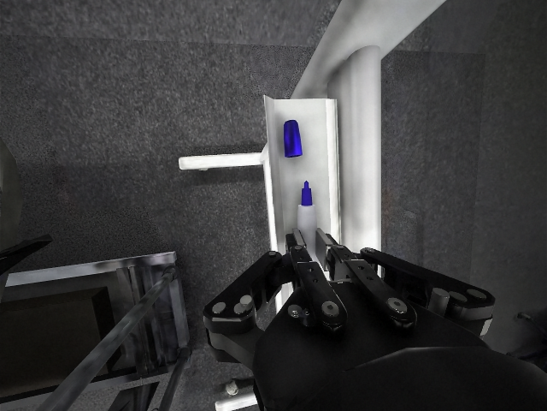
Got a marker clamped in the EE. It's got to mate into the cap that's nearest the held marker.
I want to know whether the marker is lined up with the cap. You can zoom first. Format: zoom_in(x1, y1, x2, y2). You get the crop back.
zoom_in(260, 120, 360, 220)
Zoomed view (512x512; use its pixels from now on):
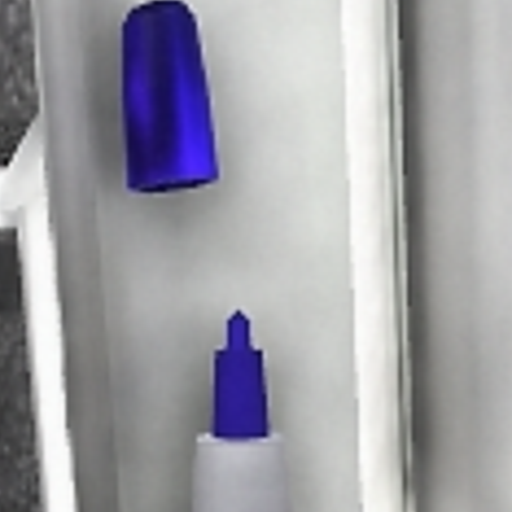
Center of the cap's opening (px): (173, 186)
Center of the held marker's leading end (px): (237, 308)

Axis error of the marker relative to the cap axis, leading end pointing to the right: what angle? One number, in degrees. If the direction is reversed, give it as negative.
+3.6

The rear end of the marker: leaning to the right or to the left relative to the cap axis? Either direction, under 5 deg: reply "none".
none
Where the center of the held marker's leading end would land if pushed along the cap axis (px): (226, 179)

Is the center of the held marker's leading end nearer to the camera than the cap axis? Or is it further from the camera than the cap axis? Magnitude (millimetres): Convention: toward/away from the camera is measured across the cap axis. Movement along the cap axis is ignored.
Unclear from this view: probably between 13 mm nearer and 11 mm further. I'd look again from closer, or from another side.
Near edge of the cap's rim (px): (171, 181)
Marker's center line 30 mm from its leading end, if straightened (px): (252, 480)
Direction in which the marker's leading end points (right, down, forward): [-0.05, -0.99, -0.14]
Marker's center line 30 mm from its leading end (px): (241, 480)
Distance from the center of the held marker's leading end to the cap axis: 9 mm
